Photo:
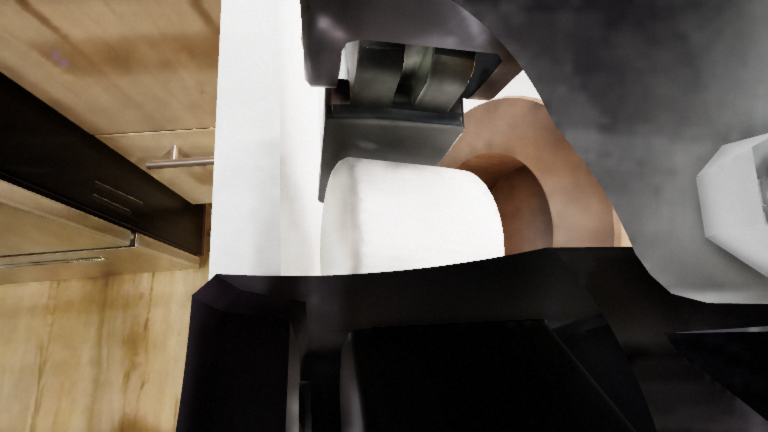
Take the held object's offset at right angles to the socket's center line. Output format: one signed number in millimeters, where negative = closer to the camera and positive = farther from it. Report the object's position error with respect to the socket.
3.0

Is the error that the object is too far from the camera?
Yes

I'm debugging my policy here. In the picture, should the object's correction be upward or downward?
Upward

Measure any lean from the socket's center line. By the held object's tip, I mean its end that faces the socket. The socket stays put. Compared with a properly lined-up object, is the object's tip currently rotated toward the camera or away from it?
The tip is rotated 10° toward the camera.

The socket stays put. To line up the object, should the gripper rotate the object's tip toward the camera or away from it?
Rotate the tip 10° away from the camera.

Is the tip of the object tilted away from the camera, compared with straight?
No
